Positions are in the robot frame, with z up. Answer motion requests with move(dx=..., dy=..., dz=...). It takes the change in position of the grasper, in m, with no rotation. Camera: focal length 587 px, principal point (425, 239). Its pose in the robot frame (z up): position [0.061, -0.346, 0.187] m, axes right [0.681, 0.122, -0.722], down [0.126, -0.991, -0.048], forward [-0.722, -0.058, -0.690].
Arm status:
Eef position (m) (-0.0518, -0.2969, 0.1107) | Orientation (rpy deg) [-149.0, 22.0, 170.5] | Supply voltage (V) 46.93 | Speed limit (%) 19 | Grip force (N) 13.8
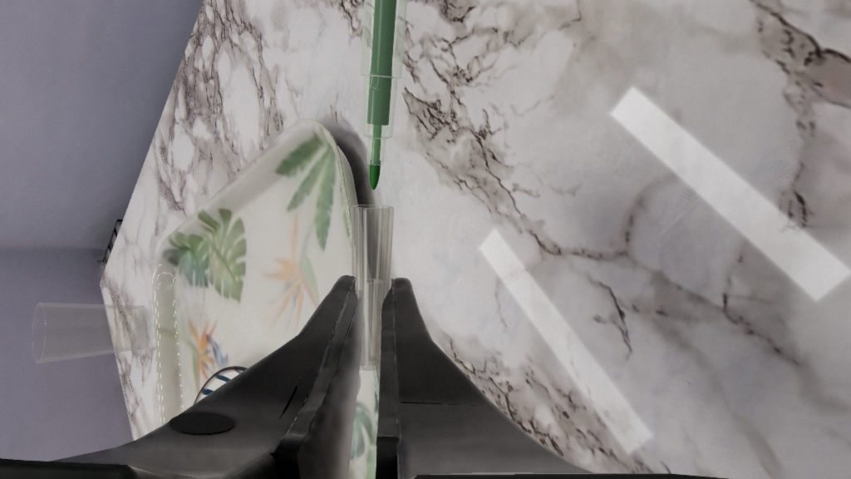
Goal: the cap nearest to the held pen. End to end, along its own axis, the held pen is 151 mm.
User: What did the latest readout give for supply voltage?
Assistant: 46.93 V

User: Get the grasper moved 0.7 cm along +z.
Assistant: move(dx=0.0000, dy=0.0000, dz=0.0070)
